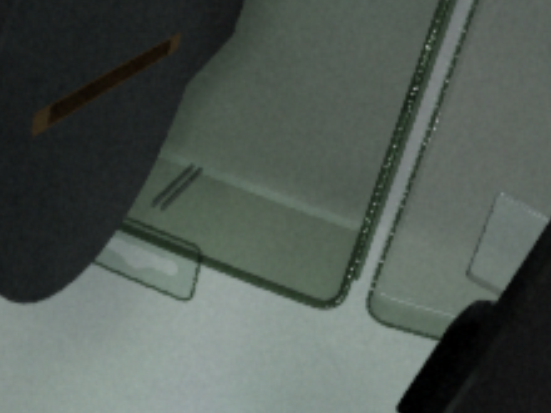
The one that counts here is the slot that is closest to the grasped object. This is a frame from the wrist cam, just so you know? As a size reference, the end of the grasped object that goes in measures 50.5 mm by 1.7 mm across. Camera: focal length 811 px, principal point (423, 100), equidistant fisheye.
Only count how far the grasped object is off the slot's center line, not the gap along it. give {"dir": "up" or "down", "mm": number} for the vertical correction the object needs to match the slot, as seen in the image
{"dir": "up", "mm": 3.3}
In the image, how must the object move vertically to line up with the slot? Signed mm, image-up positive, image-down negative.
+3.3 mm
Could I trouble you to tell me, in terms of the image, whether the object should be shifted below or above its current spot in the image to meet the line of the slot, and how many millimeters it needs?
Above, 3.3 mm
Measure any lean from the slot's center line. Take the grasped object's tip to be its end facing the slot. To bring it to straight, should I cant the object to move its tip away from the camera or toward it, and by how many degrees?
Tip toward the camera, 3°
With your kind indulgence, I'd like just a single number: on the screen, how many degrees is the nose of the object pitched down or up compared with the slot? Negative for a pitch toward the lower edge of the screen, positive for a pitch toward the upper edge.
+10°
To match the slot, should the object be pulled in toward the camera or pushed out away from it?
Pulled in
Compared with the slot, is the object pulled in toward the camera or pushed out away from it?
Pushed out
